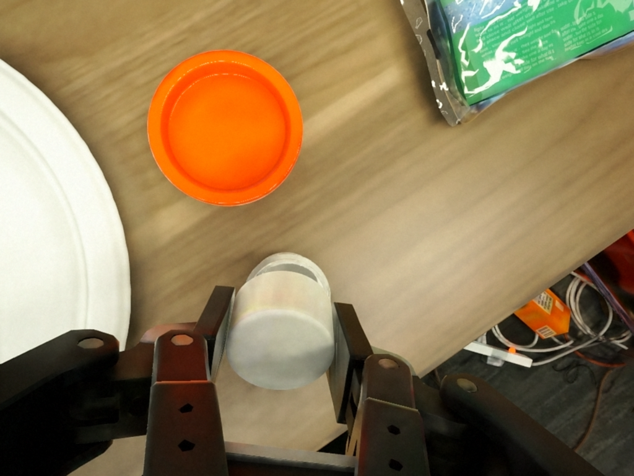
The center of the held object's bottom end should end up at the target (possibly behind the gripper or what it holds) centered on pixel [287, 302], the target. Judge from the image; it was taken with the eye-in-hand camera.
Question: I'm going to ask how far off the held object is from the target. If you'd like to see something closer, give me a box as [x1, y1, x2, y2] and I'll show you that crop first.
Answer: [220, 240, 380, 400]
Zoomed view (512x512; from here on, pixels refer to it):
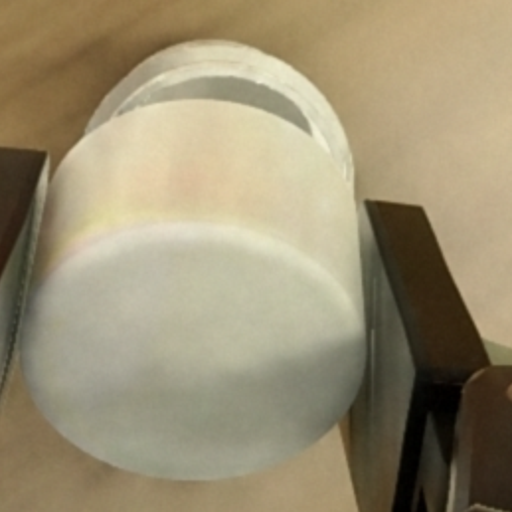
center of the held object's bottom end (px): (200,227)
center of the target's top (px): (216,200)
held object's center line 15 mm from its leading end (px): (194,330)
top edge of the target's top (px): (216,64)
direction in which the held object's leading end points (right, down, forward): [-0.03, -0.51, 0.86]
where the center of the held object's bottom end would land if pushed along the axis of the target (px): (200,214)
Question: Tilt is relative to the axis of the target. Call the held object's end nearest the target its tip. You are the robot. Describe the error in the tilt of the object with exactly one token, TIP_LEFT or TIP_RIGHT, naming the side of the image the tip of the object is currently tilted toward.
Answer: TIP_RIGHT
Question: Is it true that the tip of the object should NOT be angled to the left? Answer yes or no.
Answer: no
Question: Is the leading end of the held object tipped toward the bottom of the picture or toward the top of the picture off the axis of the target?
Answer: up
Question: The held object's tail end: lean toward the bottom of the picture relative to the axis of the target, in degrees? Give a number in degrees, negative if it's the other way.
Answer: 31
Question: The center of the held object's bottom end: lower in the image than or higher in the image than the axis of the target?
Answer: lower
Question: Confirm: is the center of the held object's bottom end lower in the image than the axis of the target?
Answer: yes
